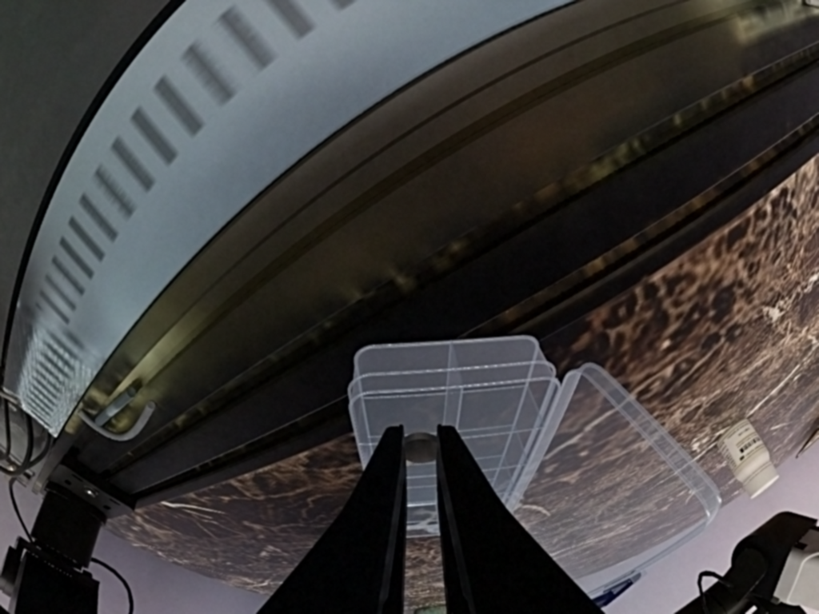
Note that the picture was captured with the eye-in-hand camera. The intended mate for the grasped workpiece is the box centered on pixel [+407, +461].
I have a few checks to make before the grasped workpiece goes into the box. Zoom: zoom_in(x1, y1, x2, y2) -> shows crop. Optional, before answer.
zoom_in(330, 270, 590, 530)
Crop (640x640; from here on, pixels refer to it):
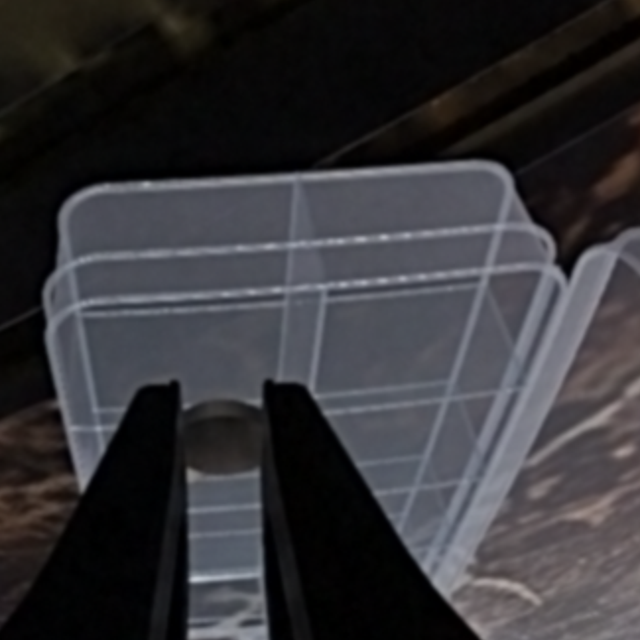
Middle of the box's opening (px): [190, 471]
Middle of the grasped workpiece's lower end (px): [222, 422]
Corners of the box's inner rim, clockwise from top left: [72, 429], [303, 416], [291, 502], [92, 514]
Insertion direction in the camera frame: [-0.06, -0.57, 0.82]
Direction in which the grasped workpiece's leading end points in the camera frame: [0.01, -0.51, 0.86]
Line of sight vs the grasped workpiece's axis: 52 degrees
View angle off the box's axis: 60 degrees
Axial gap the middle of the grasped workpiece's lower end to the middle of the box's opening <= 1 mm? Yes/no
No
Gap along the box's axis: 5.2 mm
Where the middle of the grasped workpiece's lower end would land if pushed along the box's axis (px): [219, 387]
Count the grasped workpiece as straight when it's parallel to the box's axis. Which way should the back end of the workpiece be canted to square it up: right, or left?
It should be canted right.
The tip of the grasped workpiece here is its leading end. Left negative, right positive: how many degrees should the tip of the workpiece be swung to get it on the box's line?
-4°
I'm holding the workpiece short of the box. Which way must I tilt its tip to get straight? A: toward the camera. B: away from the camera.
A
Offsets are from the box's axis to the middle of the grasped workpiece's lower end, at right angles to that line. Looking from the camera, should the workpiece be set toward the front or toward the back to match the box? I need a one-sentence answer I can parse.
It should be set toward the back.
